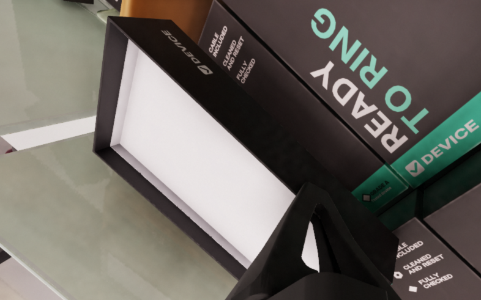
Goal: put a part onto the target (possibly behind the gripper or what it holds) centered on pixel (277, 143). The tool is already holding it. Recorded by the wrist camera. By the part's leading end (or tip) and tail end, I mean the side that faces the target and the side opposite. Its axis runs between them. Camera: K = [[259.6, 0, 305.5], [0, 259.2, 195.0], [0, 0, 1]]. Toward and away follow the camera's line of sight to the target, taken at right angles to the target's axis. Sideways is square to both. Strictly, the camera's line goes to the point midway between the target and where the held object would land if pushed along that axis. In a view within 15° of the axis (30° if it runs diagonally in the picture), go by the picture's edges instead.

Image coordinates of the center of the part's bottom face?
(253, 180)
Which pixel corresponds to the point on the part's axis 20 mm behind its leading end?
(237, 193)
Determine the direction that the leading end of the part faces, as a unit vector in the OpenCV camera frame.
[0.38, -0.49, 0.79]
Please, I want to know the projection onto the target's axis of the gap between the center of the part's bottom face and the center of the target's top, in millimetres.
46
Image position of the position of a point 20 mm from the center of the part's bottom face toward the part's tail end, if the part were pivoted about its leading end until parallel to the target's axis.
(237, 193)
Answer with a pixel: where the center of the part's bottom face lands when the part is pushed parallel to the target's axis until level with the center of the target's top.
(282, 159)
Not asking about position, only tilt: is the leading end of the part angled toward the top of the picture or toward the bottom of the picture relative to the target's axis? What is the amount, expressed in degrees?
1° up
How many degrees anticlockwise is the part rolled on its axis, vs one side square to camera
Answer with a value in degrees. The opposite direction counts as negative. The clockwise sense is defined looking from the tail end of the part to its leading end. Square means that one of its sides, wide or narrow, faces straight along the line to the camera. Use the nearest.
+9
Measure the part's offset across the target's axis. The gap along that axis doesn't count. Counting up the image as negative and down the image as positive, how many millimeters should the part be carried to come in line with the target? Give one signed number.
-13 mm
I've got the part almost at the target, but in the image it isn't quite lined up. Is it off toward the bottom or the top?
bottom
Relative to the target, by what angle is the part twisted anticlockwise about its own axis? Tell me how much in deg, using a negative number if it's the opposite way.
-1
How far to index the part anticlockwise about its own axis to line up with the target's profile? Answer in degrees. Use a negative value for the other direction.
+1
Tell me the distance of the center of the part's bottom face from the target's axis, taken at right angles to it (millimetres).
14
